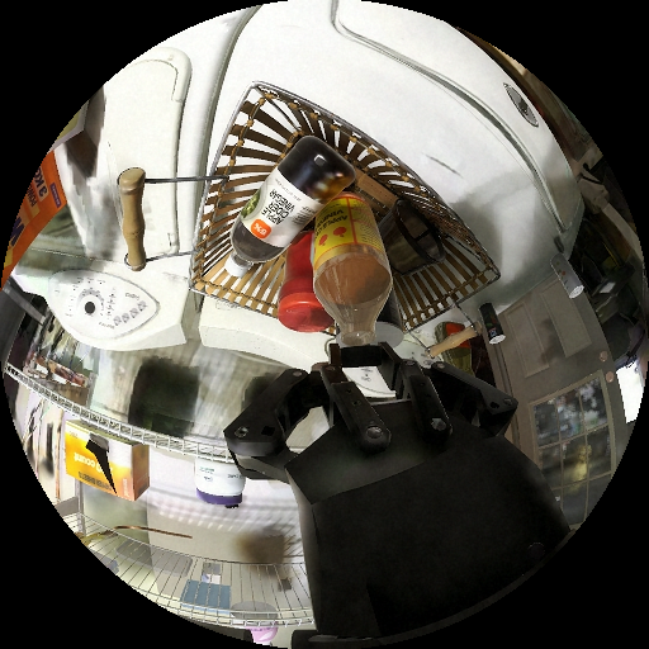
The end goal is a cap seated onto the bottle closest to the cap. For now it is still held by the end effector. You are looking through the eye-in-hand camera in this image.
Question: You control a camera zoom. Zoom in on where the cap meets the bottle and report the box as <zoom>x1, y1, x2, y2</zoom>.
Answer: <zoom>300, 280, 430, 410</zoom>
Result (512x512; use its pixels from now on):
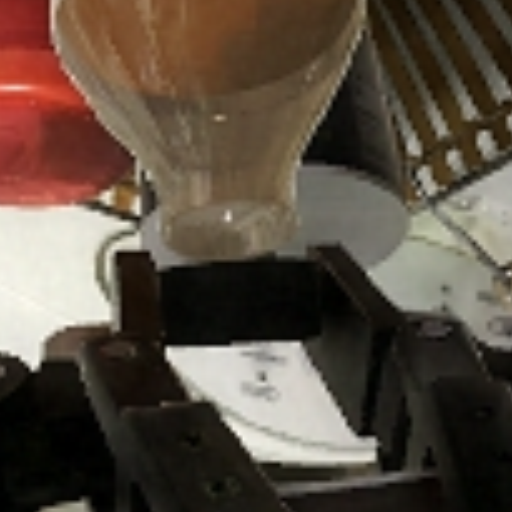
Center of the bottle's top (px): [229, 233]
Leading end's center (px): [236, 267]
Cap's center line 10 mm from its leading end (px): [239, 322]
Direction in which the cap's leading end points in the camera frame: [-0.04, -0.98, 0.20]
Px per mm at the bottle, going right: 5.3
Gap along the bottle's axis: 8 mm
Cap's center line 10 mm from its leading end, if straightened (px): [239, 318]
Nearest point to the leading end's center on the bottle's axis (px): [232, 274]
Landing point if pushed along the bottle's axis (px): [233, 225]
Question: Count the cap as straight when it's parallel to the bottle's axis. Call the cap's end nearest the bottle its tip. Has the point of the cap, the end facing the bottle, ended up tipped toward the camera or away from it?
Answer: Toward the camera
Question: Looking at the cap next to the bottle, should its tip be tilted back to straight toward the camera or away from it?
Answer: Its tip should be tilted back away from the camera.
